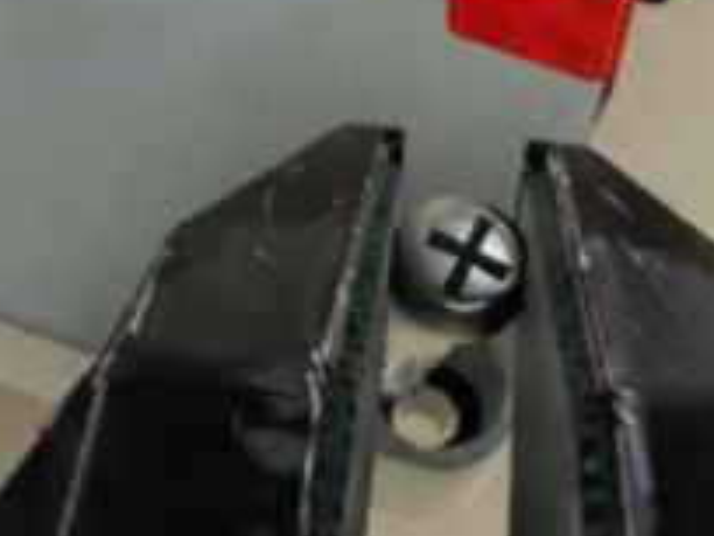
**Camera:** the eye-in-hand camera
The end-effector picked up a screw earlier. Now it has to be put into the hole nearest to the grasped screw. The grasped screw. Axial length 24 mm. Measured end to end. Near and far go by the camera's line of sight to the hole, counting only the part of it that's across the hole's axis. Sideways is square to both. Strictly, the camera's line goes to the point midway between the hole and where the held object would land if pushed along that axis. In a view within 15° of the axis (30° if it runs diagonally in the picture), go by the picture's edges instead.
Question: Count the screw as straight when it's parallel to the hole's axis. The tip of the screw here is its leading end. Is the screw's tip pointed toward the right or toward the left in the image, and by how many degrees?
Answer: Toward the left, 4°
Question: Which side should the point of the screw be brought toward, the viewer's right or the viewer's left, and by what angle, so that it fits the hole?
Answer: The viewer's right, 4°
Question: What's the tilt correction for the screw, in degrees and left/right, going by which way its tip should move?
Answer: 4° right
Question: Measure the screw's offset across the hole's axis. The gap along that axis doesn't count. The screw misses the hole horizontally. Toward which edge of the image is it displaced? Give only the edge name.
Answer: left
